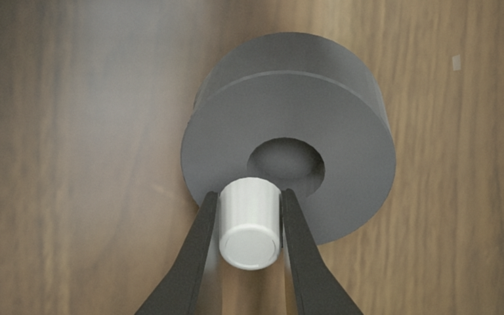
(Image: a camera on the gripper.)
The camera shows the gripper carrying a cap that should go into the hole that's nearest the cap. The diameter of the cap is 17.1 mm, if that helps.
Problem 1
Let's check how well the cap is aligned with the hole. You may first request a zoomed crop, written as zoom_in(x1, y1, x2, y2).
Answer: zoom_in(150, 90, 360, 300)
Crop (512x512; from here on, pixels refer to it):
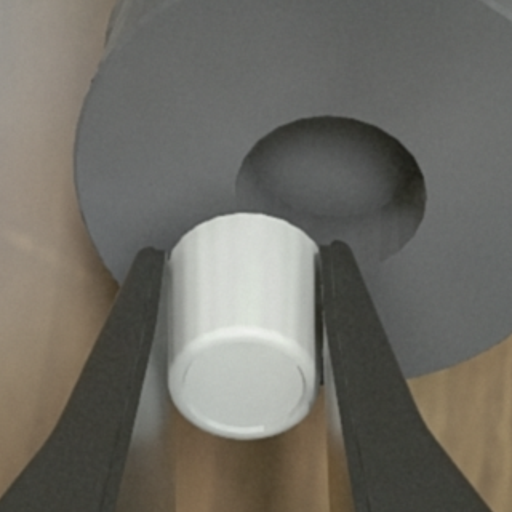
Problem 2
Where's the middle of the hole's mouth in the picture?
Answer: (330, 197)
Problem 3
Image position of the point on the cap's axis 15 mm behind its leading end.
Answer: (244, 373)
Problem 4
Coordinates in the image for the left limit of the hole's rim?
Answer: (234, 185)
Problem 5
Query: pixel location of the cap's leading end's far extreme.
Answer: (240, 334)
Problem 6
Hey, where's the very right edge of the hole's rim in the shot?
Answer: (425, 209)
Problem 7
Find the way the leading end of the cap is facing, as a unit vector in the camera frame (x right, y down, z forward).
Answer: [0.01, -0.56, 0.83]
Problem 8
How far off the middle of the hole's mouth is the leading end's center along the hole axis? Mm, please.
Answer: 2 mm
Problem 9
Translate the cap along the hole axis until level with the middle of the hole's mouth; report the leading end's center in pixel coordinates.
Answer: (248, 263)
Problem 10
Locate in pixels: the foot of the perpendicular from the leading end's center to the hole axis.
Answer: (329, 208)
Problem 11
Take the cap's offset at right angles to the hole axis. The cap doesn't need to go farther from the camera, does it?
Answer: No, it doesn't.
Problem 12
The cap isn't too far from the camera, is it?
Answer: Yes, it is.
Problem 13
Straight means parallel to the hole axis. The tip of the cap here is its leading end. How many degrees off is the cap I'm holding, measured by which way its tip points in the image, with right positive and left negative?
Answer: -5°
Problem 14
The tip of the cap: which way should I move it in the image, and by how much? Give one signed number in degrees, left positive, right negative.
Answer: -5°
